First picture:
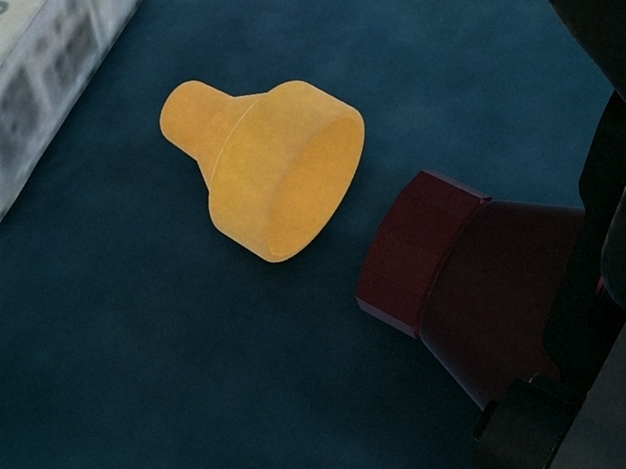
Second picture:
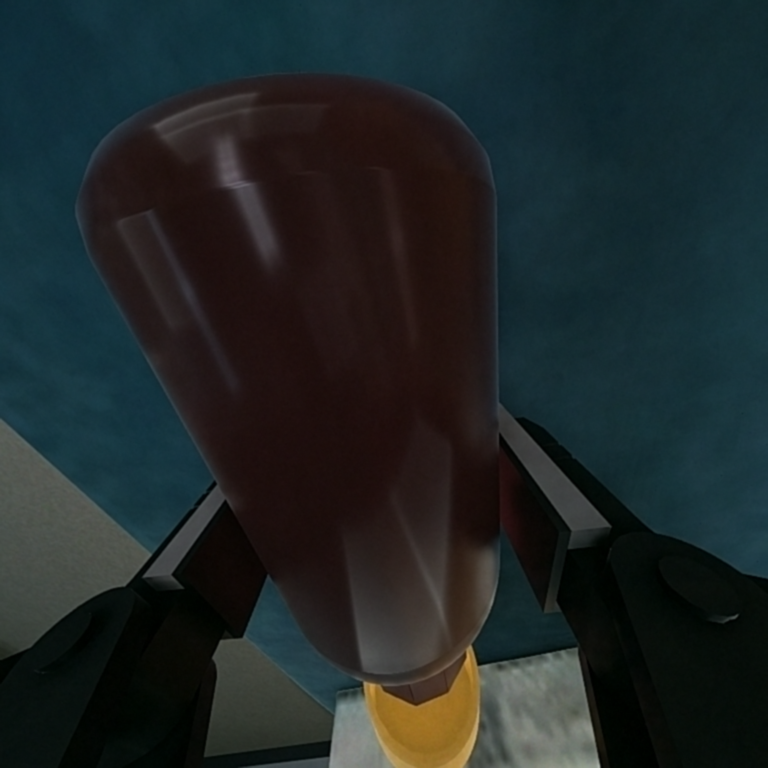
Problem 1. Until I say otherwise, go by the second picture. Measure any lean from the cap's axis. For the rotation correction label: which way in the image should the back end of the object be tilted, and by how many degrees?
Right, 3°
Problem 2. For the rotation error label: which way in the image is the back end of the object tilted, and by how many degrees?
Left, 3°
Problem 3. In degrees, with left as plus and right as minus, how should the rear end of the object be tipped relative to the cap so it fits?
-3°
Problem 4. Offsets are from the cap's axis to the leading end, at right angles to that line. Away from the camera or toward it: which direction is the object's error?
Away from the camera.
